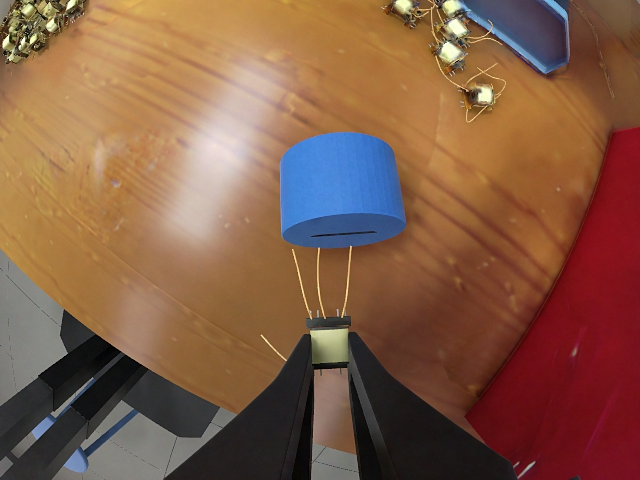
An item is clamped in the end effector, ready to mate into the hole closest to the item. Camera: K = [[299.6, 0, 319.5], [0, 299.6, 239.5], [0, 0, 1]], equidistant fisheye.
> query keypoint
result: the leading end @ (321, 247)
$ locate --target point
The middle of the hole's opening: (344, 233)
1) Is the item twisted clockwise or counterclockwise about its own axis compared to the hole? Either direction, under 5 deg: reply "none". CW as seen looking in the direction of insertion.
none
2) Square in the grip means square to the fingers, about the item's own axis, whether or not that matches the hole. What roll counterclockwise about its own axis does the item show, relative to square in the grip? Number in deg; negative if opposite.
-1
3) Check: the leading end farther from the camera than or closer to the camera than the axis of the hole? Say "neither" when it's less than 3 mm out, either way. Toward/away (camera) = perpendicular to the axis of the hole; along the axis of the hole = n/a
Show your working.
Leading end at (321, 247), hole at (344, 233)
Gap along the axis ≈ 7.1 mm
Pushed straight in, it lands at (320, 229)
Its miss has a component of 6.6 px closer to the camera
Scale that way ≈ 0.69 px/mm
Offset = 6.6 / 0.69 = 9.6 mm
So: closer
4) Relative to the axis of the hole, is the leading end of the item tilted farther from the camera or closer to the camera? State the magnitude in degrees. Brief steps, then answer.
If it were straight, the item would be seen about 77° from end-on
It's seen about 78° from end-on
Its tail end leans 78 - 77 = 1° farther from the camera, so its leading end points closer to the camera
So: closer, 1 deg
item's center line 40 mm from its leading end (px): (327, 354)
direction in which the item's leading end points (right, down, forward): [-0.05, -0.97, 0.24]
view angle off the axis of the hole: 75 deg
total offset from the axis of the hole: 13.2 mm
